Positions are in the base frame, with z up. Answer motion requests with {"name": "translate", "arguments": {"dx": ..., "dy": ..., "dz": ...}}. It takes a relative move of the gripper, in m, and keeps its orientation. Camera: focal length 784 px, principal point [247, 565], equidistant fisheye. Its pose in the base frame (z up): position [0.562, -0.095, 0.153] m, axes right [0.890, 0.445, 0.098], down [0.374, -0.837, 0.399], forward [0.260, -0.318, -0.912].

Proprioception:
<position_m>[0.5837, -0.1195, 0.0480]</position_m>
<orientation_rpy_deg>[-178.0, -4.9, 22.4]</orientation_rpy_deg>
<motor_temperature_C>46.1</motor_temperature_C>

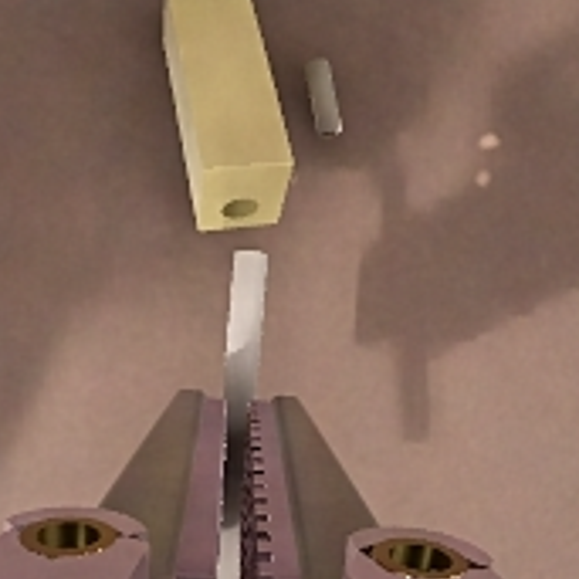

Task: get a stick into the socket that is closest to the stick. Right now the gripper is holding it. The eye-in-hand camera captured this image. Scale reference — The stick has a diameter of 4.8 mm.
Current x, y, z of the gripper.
[0.5837, -0.1195, 0.0480]
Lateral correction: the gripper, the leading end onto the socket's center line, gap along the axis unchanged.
{"name": "translate", "arguments": {"dx": -0.0002, "dy": -0.0001, "dz": 0.0001}}
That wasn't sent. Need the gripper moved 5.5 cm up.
{"name": "translate", "arguments": {"dx": 0.0000, "dy": 0.0000, "dz": 0.0550}}
